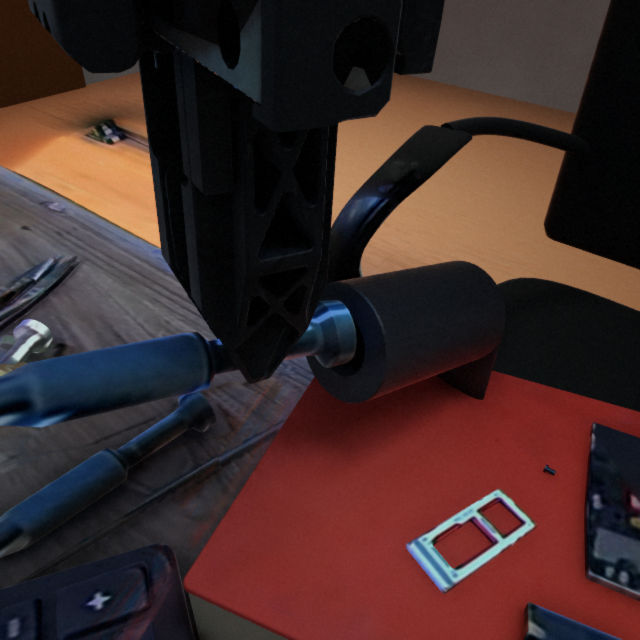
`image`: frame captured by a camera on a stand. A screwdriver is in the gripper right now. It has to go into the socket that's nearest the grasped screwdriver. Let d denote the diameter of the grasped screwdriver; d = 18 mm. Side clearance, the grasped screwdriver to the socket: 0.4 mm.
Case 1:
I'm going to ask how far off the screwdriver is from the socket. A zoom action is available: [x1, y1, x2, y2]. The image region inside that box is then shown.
[110, 200, 460, 550]
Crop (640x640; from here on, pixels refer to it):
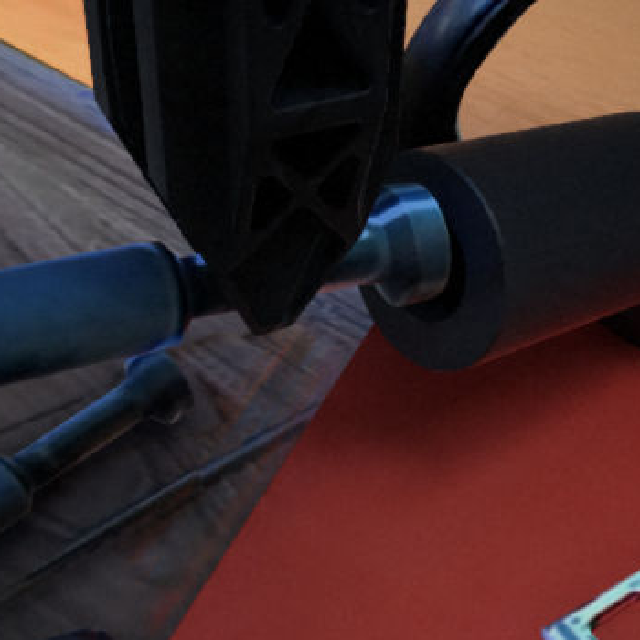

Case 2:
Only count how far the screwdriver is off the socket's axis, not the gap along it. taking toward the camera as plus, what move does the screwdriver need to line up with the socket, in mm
-4.0 mm

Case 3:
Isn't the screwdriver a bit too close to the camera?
Yes

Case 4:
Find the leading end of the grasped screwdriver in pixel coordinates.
[420, 239]

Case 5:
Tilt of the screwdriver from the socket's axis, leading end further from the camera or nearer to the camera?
Nearer

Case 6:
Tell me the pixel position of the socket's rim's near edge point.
[463, 252]

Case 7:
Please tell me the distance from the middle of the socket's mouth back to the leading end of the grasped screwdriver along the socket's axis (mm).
2.5

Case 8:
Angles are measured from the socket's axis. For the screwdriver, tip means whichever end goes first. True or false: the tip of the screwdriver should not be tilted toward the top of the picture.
False

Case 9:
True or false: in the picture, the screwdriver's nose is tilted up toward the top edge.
False

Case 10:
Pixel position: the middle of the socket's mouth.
[421, 263]

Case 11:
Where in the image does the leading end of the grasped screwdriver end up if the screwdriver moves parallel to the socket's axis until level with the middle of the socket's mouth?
[433, 236]

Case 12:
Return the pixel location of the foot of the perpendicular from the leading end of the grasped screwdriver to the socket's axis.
[409, 266]
